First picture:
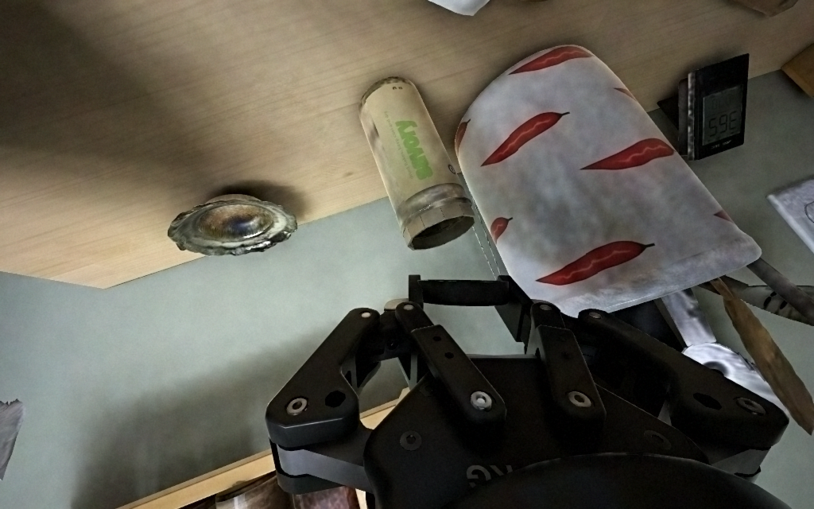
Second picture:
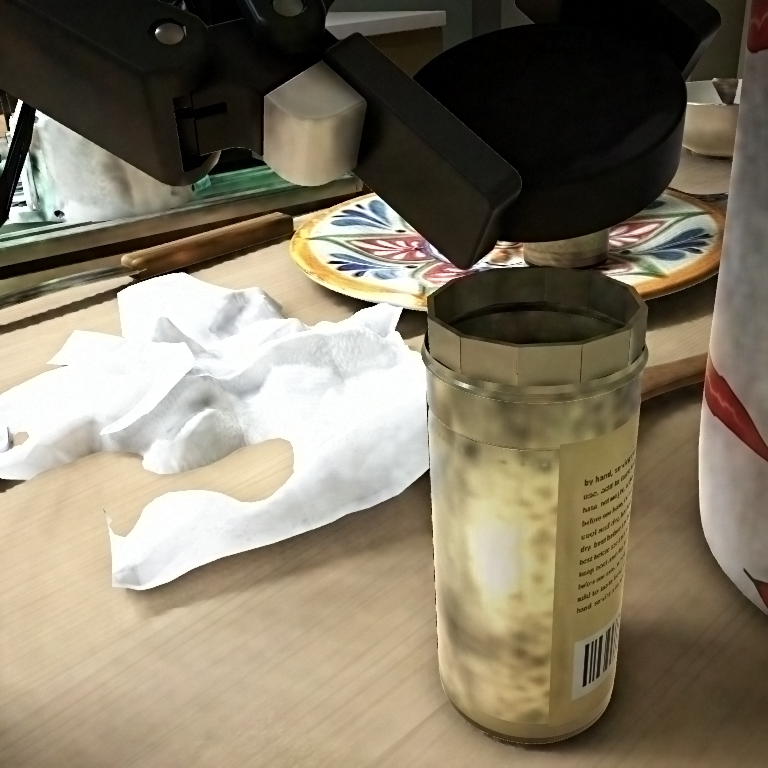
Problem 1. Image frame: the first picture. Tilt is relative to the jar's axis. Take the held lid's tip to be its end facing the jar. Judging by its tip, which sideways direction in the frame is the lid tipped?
Right
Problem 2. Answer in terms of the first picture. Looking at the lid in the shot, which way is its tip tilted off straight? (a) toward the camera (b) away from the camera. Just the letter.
a
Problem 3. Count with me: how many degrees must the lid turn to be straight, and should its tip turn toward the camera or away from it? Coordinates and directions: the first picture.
9 degrees, away from the camera.
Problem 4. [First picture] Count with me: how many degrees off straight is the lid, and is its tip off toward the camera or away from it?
9 degrees, toward the camera.
